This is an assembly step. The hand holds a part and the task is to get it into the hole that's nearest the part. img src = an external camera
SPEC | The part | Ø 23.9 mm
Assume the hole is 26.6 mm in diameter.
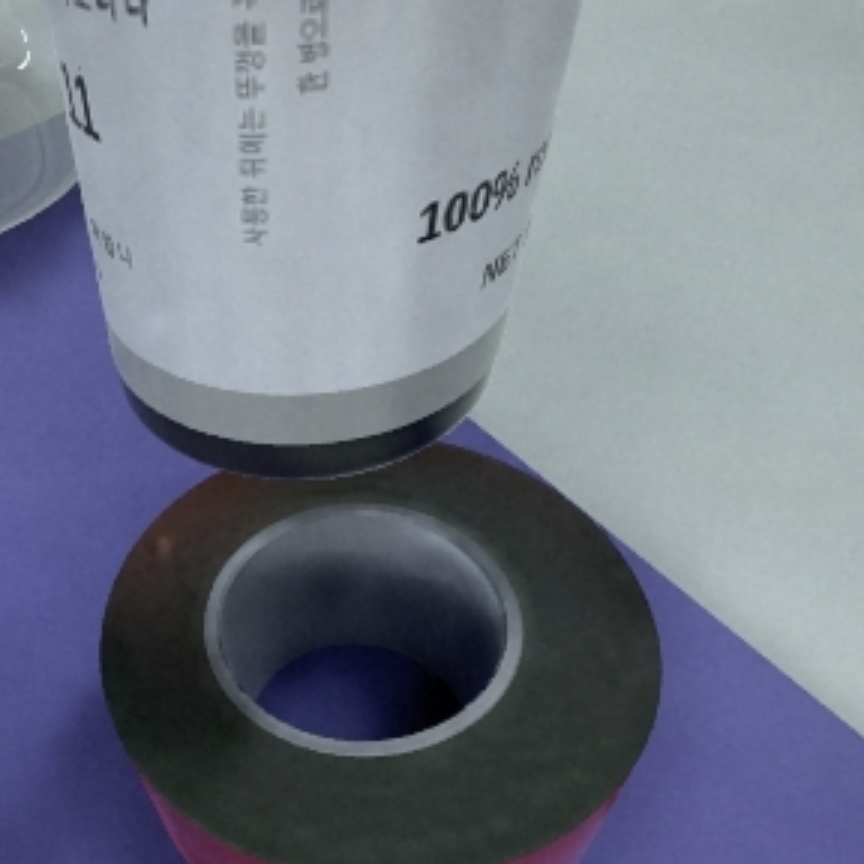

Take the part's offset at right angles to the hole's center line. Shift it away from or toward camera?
Away

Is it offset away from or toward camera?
Toward

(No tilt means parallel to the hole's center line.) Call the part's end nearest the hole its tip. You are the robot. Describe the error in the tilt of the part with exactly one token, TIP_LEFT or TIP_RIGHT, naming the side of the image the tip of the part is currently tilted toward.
TIP_LEFT

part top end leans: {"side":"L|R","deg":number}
{"side":"R","deg":3}

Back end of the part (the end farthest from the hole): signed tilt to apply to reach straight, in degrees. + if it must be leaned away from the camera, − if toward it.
-2°

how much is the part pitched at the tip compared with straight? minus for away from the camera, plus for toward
+2°
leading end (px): [299, 366]
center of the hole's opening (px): [356, 615]
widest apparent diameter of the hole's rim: 283 px
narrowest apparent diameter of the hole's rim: 226 px
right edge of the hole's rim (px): [504, 613]
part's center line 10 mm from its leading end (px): [301, 218]
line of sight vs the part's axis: 54 degrees
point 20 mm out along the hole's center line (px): [358, 469]
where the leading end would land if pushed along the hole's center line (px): [314, 640]
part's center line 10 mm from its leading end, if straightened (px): [292, 223]
